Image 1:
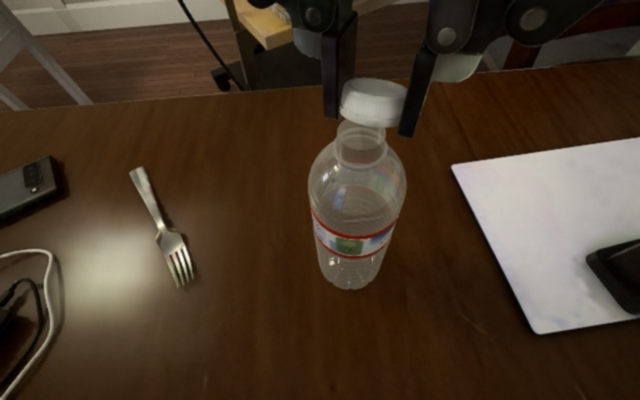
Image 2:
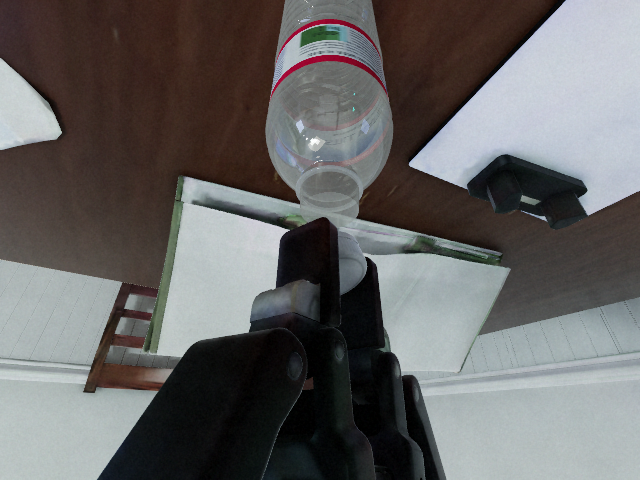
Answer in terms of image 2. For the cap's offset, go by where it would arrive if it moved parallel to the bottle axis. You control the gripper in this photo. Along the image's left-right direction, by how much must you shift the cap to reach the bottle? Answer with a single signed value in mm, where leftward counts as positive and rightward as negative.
-1.8 mm

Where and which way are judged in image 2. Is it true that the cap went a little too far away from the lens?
Yes

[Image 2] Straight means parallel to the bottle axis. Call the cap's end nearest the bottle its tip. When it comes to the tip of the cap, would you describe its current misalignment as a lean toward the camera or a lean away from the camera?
Away

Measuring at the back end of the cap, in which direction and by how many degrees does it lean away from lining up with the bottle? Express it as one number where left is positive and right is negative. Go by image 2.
-18°

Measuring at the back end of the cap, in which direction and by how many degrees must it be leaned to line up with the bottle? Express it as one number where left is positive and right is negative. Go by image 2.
+18°

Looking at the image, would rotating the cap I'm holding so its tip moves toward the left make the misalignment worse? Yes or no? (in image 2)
Yes
